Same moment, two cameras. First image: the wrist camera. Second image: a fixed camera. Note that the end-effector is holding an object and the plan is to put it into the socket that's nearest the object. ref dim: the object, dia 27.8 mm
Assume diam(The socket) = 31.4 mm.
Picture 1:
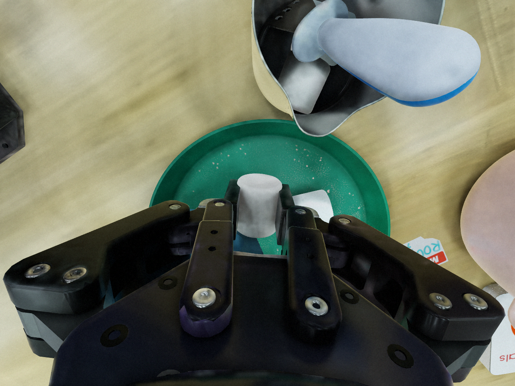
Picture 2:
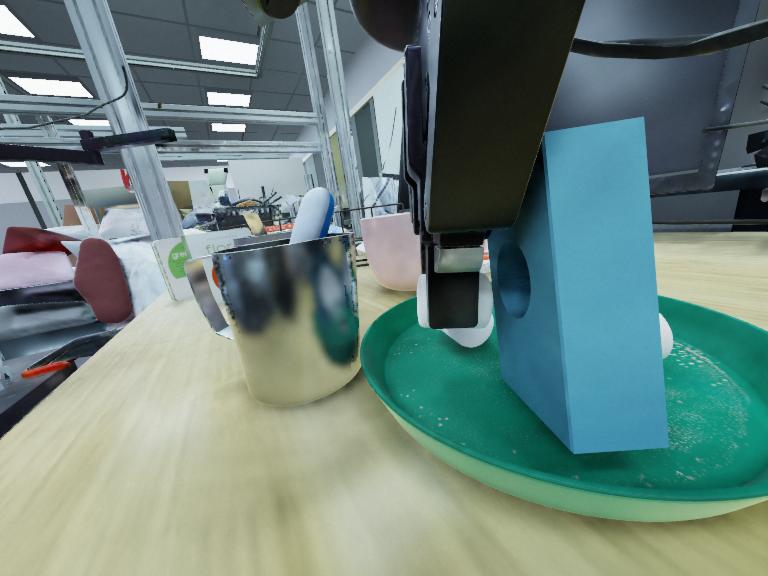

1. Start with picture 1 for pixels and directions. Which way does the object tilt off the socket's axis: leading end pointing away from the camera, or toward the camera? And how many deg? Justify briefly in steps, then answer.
If it were straight, the object would be seen about 64° from end-on
It's seen about 57° from end-on
Its rear end leans 64 - 57 = 7° toward the camera, so its leading end points away from the camera
=> away, 7 degrees
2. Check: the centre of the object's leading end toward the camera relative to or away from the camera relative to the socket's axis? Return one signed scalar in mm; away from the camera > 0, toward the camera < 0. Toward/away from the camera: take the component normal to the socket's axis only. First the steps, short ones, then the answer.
Picture 1: leading end at (255, 226), socket at (217, 241)
Picture 2: leading end at (484, 300), socket at (511, 279)
Let g be the gap along the axis, d the offset away from picture 1's camera, and s the offset to the right in picture 1
s ≈ 22.8 mm
In picture 1 it looks 10.0 mm out along the axis: 0.87 g + 0.5 d - 0.04 s = 10.0
In picture 2 it looks 8.7 mm across the axis (down is positive): 0.97 d - 0.24 s = 8.7
Solving: g = 4.1 mm, d = 14.6 mm
=> 14.6
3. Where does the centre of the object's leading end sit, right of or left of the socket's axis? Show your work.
Leading end at (255, 226), socket at (217, 241)
Gap along the axis ≈ 4.3 mm
Pushed straight in, it lands at (255, 232)
Its miss has a component of 36.8 px right
Scale that way ≈ 1.62 px/mm
Offset = 36.8 / 1.62 = 22.7 mm
=> right
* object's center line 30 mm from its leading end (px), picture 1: (259, 184)
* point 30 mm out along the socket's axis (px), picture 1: (219, 193)
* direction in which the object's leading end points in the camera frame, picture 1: [-0.08, 0.90, 0.42]
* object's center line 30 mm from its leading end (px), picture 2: (423, 300)
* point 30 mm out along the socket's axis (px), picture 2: (436, 288)
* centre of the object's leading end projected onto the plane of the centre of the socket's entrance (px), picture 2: (493, 299)
